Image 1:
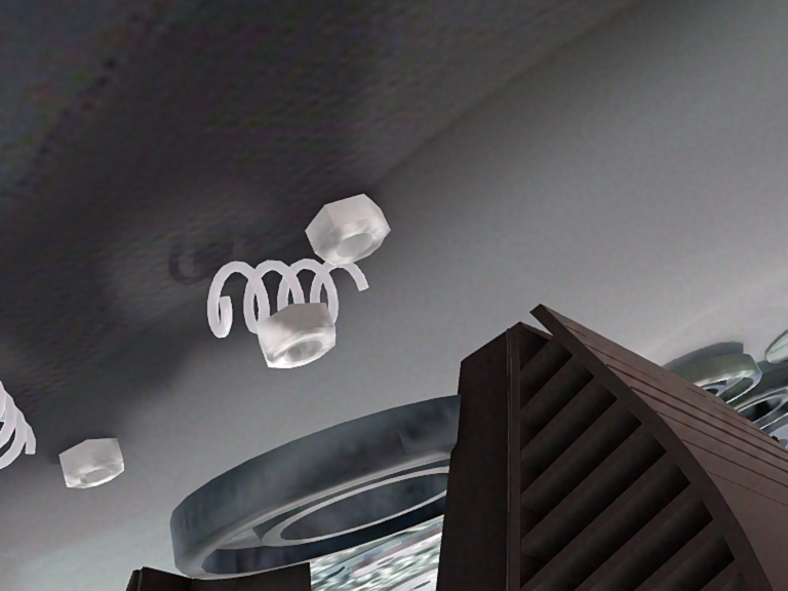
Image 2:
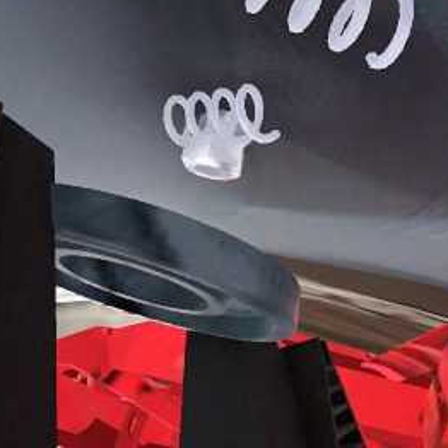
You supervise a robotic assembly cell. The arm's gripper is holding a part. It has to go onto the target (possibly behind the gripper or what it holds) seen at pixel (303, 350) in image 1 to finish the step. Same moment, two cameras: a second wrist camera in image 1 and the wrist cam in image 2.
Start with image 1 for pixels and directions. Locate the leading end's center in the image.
(358, 469)
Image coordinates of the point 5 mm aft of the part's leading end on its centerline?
(370, 507)
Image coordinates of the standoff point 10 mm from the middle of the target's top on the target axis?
(332, 420)
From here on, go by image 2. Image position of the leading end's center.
(144, 251)
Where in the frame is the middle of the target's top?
(211, 171)
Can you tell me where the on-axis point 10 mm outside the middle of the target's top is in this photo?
(197, 232)
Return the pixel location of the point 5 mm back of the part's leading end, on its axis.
(133, 284)
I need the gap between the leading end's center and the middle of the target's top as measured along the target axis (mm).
14.7 mm
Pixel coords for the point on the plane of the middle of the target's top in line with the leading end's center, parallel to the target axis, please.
(167, 160)
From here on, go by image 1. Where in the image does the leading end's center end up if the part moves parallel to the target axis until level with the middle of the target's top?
(317, 368)
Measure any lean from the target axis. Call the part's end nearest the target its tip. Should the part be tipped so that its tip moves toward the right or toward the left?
Its tip should move toward the left.
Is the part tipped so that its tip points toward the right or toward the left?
Its tip points toward the right.
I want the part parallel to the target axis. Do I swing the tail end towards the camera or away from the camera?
Towards
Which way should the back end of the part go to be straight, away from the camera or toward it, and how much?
Toward the camera, 4 degrees.
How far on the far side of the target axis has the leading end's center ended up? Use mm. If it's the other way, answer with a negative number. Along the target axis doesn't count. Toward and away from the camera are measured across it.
7.2
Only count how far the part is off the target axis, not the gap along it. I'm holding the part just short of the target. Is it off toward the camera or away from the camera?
It's off away from the camera.
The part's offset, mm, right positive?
0.8 mm
